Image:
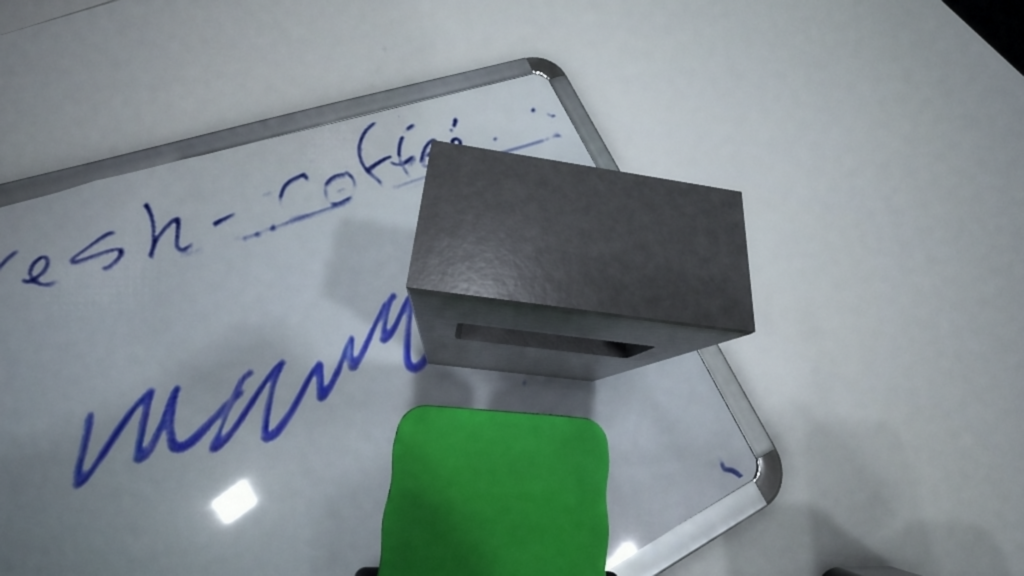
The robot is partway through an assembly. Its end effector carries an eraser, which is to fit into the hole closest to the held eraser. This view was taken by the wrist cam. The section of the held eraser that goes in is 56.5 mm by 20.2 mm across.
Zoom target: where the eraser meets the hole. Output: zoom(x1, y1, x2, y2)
zoom(230, 46, 760, 576)
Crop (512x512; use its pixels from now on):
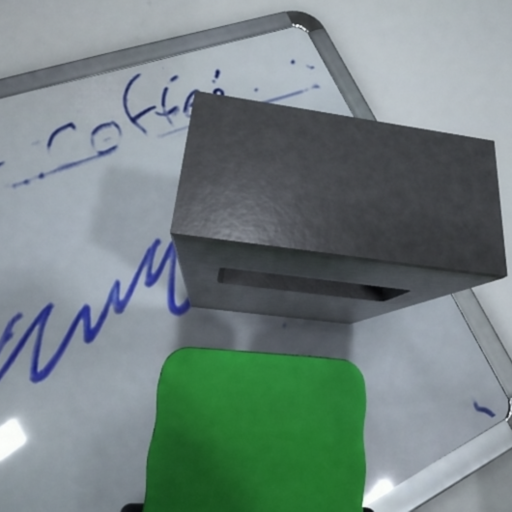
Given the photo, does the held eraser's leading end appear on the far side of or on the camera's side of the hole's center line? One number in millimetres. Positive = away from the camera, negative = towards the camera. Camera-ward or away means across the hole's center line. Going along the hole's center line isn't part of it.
-5.4
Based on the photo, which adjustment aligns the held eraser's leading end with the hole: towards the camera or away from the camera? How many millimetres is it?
Away, 5.4 mm
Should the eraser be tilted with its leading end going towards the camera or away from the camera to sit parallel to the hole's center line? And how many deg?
Away, 1 degree
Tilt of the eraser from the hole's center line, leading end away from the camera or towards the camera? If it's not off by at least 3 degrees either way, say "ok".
ok
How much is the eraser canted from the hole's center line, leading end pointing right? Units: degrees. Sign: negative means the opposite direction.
-1
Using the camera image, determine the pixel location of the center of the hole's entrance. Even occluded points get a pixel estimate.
(309, 286)
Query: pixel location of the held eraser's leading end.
(264, 351)
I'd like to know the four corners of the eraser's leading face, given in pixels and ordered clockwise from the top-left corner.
(176, 343), (356, 357), (335, 358), (181, 346)
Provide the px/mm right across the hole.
3.1
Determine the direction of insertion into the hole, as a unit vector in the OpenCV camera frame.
[0.09, -0.94, 0.32]
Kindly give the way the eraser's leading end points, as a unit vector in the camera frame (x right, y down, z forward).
[0.07, -0.95, 0.31]
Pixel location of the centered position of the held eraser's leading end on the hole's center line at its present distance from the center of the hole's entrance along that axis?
(305, 356)
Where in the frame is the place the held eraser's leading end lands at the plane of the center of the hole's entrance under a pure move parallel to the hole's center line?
(270, 279)
